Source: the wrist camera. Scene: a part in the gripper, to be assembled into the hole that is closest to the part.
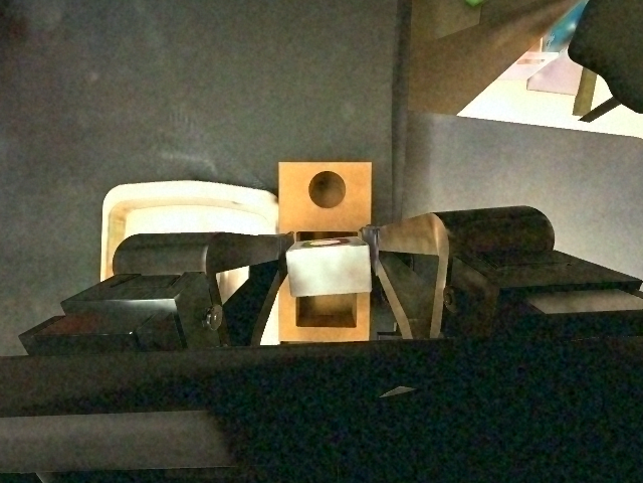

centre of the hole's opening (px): (326, 249)
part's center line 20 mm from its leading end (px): (327, 263)

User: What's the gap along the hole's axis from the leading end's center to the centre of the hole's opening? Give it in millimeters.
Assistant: Unclear from nearly end-on: about 4 to 19 mm. A side view would settle it.
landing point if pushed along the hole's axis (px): (327, 254)

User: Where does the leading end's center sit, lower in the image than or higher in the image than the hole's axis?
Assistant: lower

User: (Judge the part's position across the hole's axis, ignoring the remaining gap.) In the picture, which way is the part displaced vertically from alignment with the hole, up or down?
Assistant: Down

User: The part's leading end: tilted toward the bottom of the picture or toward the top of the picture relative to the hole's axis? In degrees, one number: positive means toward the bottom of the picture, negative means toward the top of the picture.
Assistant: -6

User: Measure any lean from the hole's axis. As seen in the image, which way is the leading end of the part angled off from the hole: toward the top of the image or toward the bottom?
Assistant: top

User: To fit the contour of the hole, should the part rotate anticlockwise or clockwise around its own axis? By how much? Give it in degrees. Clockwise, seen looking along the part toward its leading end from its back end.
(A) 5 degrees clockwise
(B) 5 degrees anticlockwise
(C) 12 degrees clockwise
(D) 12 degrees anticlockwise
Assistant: A

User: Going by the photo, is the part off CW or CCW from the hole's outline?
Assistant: It's off 5° CCW.
